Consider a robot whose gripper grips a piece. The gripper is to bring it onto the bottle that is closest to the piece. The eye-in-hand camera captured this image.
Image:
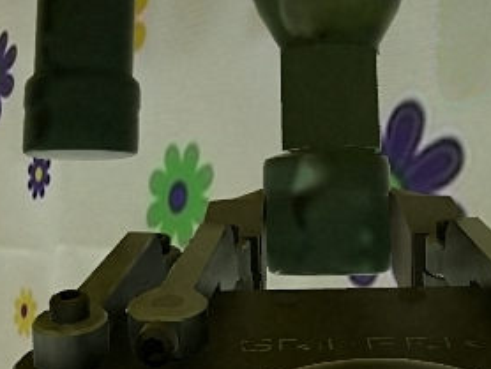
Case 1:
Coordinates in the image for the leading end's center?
(325, 155)
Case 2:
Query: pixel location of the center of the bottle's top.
(332, 151)
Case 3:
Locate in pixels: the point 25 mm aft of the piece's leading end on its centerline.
(328, 257)
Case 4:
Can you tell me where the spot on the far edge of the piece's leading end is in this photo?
(325, 160)
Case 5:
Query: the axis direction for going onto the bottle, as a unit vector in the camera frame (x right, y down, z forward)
[-0.01, -0.97, 0.24]
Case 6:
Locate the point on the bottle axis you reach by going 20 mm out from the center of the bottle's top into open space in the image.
(335, 231)
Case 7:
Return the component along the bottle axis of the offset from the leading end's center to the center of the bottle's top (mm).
1.2 mm
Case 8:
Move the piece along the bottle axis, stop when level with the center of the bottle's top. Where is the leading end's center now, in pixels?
(325, 150)
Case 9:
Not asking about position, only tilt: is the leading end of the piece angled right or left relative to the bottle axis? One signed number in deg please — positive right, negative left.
0
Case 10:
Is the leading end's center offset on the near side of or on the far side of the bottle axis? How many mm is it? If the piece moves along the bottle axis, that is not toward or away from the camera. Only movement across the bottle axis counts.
Hard to tell from this view: probably between 13.0 mm to the near side and 6.0 mm to the far side. I'd look again from closer, or from another side.
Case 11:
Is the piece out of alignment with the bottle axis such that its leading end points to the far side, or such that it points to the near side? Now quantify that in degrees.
Near side, 1°
